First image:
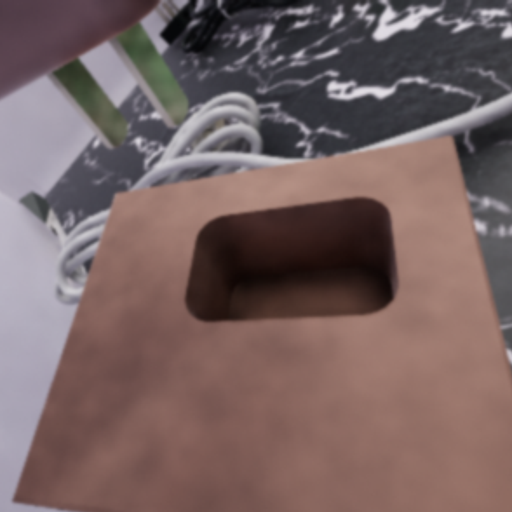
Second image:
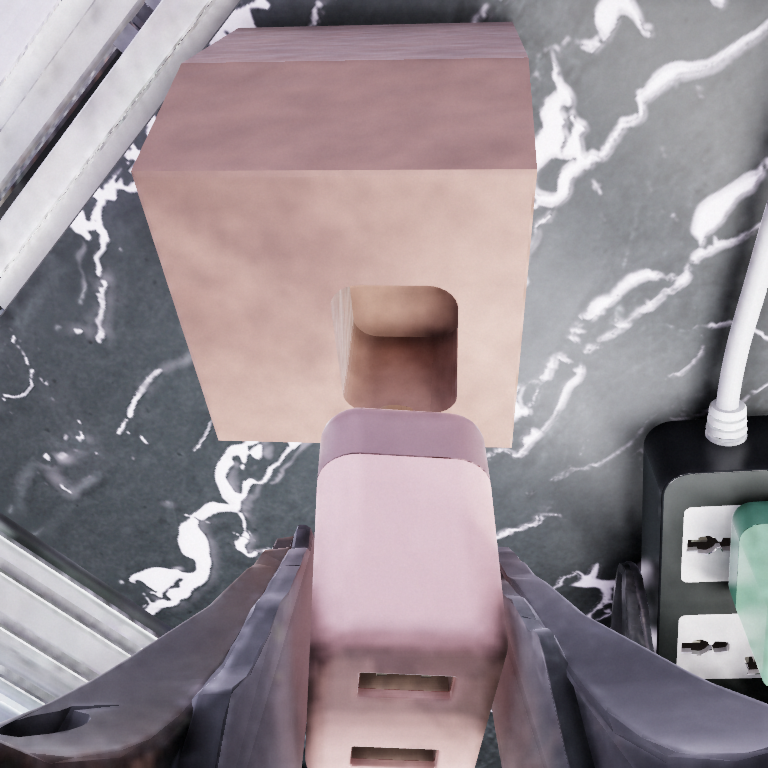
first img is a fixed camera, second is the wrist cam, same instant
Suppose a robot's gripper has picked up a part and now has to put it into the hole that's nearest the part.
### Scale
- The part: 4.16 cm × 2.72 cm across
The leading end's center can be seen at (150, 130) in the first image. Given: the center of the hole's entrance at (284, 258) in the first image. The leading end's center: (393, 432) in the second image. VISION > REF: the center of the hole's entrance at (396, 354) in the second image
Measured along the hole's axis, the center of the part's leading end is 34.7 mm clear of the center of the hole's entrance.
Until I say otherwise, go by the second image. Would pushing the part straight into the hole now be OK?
Not yet. Swing the part's tail end 4° left and 11° farther from the camera, pivoting on its leading end. Turn it 7° counterclockwise, as seen from its tail end. Shift the part 0.1 cm left and 1.4 cm farther from the camera. Then guide it straight in.

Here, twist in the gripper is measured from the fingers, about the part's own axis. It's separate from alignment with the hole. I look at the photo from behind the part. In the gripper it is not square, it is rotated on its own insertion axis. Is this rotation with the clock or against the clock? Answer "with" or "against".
with

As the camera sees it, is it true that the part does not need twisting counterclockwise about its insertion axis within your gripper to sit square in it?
No

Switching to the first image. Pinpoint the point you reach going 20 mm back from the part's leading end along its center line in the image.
(57, 3)

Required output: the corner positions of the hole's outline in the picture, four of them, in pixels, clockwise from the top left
(199, 218), (388, 192), (402, 313), (180, 323)

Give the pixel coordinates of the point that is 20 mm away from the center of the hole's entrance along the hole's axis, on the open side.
(259, 191)

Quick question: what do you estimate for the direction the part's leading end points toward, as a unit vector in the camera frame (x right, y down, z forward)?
[0.49, 0.58, 0.66]

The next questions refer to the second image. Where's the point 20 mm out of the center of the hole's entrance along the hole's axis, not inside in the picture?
(391, 420)

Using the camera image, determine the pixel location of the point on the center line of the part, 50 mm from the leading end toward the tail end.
(398, 655)

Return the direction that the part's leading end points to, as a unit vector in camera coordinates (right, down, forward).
[0.00, -0.61, 0.79]

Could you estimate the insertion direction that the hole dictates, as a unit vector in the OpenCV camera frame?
[0.07, -0.75, 0.66]

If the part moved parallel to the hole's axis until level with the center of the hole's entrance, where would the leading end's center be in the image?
(404, 309)

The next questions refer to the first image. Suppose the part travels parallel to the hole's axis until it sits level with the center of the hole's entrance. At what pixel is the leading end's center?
(221, 255)

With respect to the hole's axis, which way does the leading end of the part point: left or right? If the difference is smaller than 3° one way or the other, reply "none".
Right

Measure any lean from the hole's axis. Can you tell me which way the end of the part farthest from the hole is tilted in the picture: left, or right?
Left
